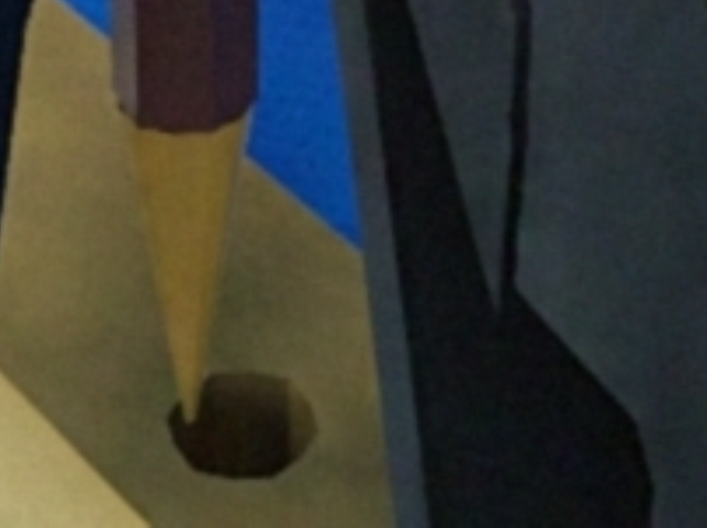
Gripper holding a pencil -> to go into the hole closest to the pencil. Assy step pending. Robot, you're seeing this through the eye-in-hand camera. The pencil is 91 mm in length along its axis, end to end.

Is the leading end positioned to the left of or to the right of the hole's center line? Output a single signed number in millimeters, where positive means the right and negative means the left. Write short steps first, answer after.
Leading end at (190, 418), hole at (242, 424)
Gap along the axis ≈ 2.9 mm
Pushed straight in, it lands at (191, 458)
Its miss has a component of 52.0 px to the left
Scale that way ≈ 19.07 px/mm
Offset = 52.0 / 19.07 = 2.7 mm
Final answer: -2.7
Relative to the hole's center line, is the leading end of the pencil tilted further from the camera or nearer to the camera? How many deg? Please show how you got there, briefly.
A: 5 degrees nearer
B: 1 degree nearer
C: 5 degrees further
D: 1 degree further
If it were straight, the pencil would be seen about 44° from end-on
It's seen about 49° from end-on
Its back end leans 49 - 44 = 5° further from the camera, so its leading end points nearer to the camera
Final answer: A
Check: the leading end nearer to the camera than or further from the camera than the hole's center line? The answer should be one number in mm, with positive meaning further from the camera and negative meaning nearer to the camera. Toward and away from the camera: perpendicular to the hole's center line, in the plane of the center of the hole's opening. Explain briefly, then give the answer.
Leading end at (190, 418), hole at (242, 424)
Gap along the axis ≈ 2.9 mm
Pushed straight in, it lands at (191, 458)
Its miss has a component of 32.3 px nearer to the camera
Scale that way ≈ 14.26 px/mm
Offset = 32.3 / 14.26 = 2.3 mm
Final answer: -2.3
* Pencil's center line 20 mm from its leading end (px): (185, 94)
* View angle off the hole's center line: 44 degrees
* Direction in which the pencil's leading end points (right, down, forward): [-0.01, 0.90, 0.43]
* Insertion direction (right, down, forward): [-0.01, 0.86, 0.51]
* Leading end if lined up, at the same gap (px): (242, 384)
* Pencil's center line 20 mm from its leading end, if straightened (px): (182, 116)
